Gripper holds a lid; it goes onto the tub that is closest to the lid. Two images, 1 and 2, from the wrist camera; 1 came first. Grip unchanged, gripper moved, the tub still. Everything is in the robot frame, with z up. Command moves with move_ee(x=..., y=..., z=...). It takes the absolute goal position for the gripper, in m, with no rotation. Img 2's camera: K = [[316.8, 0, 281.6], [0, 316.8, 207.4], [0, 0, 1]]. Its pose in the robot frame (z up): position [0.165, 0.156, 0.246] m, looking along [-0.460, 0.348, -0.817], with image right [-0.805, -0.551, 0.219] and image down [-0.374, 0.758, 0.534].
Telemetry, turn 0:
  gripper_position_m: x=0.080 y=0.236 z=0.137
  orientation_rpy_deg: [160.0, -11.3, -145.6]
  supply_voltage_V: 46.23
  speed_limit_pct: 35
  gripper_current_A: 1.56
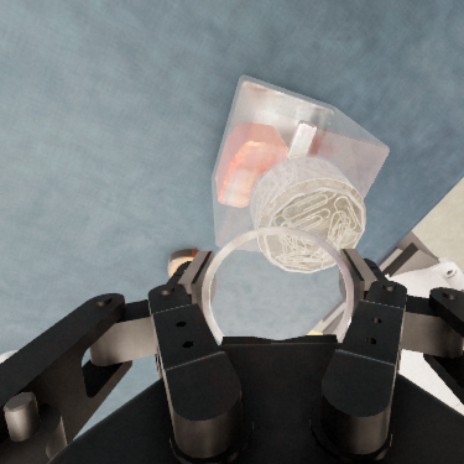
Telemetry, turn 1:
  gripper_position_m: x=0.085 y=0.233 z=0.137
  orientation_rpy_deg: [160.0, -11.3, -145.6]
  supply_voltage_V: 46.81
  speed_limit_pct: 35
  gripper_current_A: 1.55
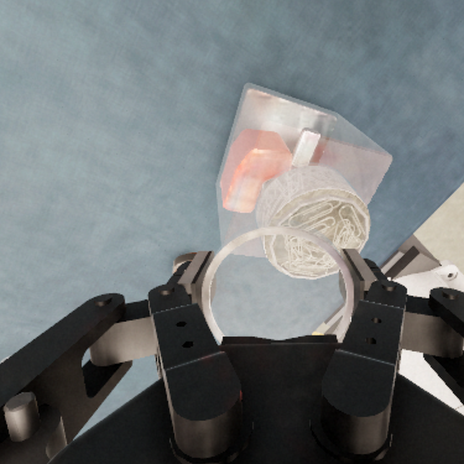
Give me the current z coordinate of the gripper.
0.137 m
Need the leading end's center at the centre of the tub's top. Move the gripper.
move_ee(x=0.061, y=0.218, z=0.110)
